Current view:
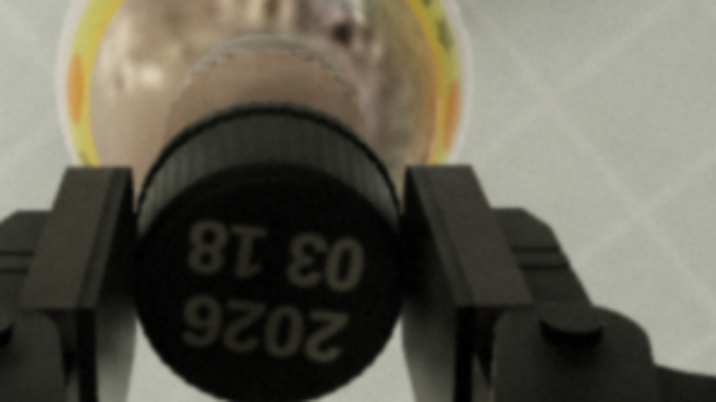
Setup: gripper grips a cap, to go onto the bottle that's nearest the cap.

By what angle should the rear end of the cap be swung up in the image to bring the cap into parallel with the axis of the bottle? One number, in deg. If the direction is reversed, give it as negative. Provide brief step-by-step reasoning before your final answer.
Leading end at (268, 224)
10 mm back along its center line: (269, 263)
If it were straight, that would be at (269, 245)
The difference has a component of 18.6 px down in the image
At about 9.06 px/mm, that's 18.6 / 9.06 = 2.1 mm
Its rear end leans asin(2.1 / 10) = 12° that way, so its leading end points up in the image
=> +12

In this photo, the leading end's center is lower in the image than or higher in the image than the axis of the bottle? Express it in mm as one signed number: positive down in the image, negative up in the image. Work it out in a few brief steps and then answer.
Leading end at (268, 224), bottle at (265, 154)
Gap along the axis ≈ 9.9 mm
Pushed straight on, it lands at (267, 205)
Its miss has a component of 50.8 px down in the image
Scale that way ≈ 8.12 px/mm
Offset = 50.8 / 8.12 = 6.3 mm
=> +6.3

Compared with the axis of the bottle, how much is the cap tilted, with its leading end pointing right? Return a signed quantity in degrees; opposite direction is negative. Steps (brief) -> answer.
Leading end at (268, 224)
10 mm back along its center line: (269, 263)
If it were straight, that would be at (269, 245)
The difference has a component of 0.3 px right
At about 9.27 px/mm, that's 0.3 / 9.27 = 0.0 mm
Its rear end leans asin(0.0 / 10) = 0° that way
=> 0

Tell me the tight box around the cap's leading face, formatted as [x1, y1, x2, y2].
[134, 99, 401, 342]

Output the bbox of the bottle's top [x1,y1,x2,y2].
[162, 52, 367, 254]

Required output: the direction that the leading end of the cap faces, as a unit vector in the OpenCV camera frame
[-0.02, -0.31, 0.95]

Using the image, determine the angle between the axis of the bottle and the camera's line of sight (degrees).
11 deg

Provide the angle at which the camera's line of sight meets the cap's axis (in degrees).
25 deg

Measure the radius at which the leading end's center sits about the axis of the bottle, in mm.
6.3 mm

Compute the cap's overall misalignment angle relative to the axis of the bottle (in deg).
12 deg
